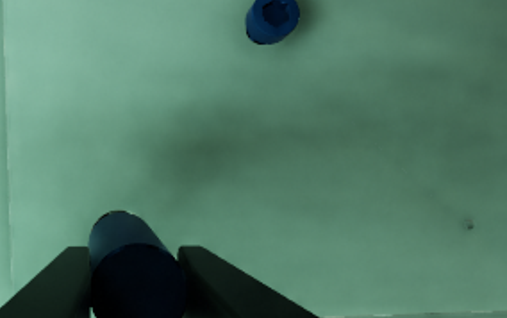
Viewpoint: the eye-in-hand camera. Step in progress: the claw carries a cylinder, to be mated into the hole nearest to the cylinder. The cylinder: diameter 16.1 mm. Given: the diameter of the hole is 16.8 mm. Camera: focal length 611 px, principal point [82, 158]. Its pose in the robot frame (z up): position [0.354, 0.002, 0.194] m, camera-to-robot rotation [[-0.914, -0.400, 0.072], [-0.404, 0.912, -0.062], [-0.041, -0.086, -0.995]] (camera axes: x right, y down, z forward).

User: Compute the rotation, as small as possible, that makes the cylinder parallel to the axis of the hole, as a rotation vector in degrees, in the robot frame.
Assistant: [5, 4, 0]

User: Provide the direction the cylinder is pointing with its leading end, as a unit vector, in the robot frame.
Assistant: [0.07, -0.08, -0.99]

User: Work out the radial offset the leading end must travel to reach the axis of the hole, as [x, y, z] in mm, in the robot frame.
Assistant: [-0.1, -0.2, 0.0]

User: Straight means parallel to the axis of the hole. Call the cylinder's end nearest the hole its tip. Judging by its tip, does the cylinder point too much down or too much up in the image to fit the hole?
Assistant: up

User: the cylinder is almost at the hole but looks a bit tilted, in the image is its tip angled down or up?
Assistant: its tip is angled up.

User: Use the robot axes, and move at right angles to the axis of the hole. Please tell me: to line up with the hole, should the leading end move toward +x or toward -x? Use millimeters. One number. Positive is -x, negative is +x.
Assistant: +0.1

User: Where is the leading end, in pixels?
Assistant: [121, 245]

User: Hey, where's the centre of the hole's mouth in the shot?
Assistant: [120, 240]

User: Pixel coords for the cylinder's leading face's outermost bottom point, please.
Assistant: [121, 278]

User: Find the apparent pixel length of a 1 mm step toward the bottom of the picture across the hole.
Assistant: 3.6

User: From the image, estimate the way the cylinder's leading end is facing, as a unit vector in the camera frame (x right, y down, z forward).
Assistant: [0.01, -0.02, 1.00]

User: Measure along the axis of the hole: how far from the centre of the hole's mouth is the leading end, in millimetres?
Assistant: Unclear when looking along the axis: roughly 13 to 31 mm. A side view would settle it.

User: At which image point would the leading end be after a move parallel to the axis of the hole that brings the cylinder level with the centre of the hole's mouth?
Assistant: [119, 240]
